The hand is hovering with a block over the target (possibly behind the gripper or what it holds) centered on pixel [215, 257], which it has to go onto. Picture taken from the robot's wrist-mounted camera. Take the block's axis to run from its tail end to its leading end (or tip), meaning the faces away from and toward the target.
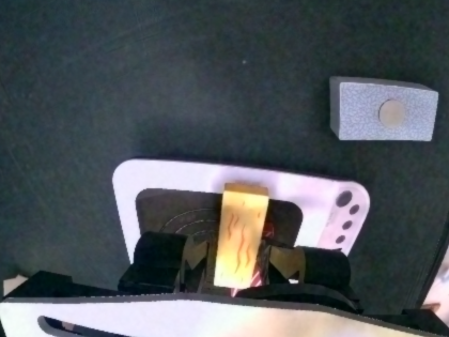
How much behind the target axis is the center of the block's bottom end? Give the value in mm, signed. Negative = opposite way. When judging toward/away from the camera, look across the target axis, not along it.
-34
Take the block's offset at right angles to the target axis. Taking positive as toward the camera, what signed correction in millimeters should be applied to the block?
-34 mm
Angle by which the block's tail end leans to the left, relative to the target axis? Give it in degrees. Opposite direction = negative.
1
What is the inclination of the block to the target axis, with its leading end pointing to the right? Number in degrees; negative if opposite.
1
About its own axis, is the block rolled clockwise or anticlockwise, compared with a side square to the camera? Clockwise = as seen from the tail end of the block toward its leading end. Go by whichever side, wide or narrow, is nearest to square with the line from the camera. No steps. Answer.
clockwise
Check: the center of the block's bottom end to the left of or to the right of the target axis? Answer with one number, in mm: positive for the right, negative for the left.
15
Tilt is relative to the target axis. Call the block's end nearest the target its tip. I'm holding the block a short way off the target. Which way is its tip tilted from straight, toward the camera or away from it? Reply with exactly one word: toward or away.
away
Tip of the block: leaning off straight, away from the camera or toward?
Away
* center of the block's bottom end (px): [238, 236]
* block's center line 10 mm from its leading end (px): [238, 246]
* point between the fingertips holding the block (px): [237, 244]
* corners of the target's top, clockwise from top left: [107, 158], [340, 182], [283, 316], [140, 301]
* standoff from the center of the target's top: 12 mm
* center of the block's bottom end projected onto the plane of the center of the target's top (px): [239, 224]
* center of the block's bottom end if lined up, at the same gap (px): [213, 268]
